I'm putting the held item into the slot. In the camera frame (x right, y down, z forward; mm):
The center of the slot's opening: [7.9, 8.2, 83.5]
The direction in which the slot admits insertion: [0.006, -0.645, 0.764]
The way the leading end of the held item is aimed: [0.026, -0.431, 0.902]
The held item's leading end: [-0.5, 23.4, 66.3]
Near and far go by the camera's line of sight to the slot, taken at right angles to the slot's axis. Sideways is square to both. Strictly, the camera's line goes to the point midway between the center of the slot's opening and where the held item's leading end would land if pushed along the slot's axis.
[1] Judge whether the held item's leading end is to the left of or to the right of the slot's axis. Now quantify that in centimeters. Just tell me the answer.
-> left, 0.8 cm
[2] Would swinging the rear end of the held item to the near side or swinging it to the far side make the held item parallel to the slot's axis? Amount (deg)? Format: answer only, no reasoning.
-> far side, 15 degrees
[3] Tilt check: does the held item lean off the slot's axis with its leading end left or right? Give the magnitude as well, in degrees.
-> 0 degrees
